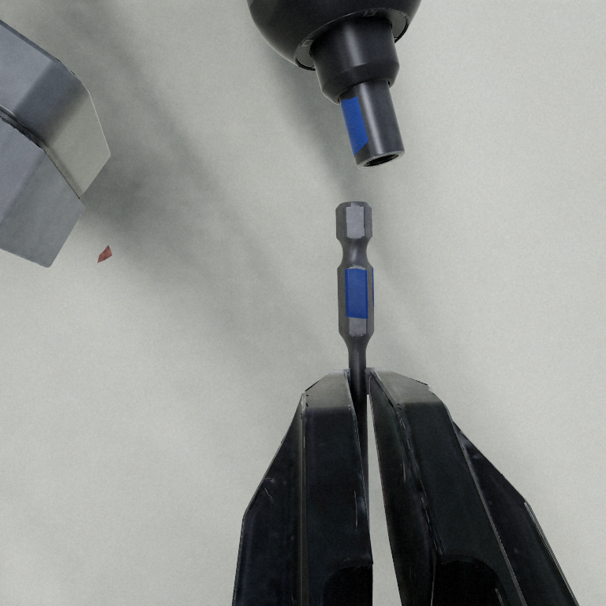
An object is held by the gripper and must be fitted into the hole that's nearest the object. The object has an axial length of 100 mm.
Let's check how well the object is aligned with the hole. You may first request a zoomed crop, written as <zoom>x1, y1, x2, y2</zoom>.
<zoom>220, 100, 440, 320</zoom>
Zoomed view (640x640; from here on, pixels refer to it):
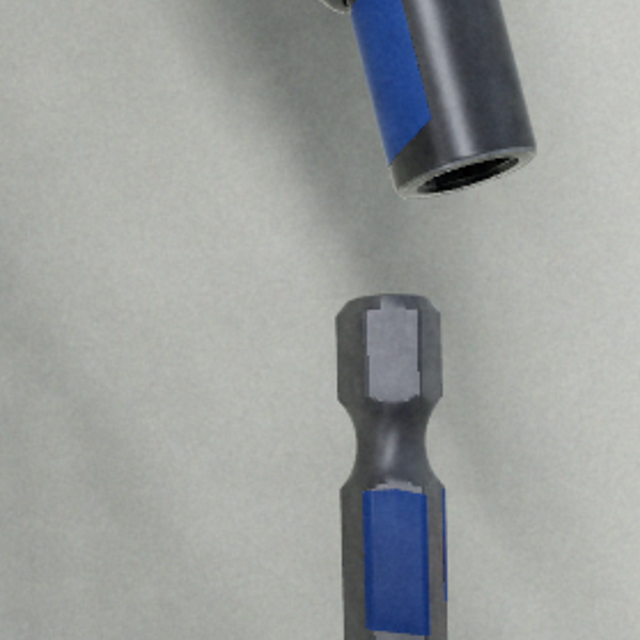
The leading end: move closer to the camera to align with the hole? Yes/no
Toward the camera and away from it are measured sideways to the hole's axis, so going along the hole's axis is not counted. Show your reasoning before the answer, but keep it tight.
Leading end at (387, 298), hole at (467, 175)
Gap along the axis ≈ 7.5 mm
Pushed straight in, it lands at (359, 188)
Its miss has a component of 18.0 px closer to the camera
Scale that way ≈ 2.7 px/mm
Offset = 18.0 / 2.7 = 6.7 mm
So: No
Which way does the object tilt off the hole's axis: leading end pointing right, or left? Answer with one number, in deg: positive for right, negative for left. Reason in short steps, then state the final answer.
Leading end at (387, 298)
20 mm back along its center line: (394, 594)
If it were straight, that would be at (461, 585)
The difference has a component of 66.4 px left
At about 14.76 px/mm, that's 66.4 / 14.76 = 4.5 mm
Its rear end leans asin(4.5 / 20) = 13° that way, so its leading end points right
So: 13
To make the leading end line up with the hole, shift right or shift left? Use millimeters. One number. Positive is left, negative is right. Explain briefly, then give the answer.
Leading end at (387, 298), hole at (467, 175)
Gap along the axis ≈ 7.5 mm
Pushed straight in, it lands at (359, 188)
Its miss has a component of 107.7 px left
Scale that way ≈ 14.75 px/mm
Offset = 107.7 / 14.75 = 7.3 mm
So: -7.3
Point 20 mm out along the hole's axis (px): (536, 450)
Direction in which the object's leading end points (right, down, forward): [-0.03, -1.00, -0.08]
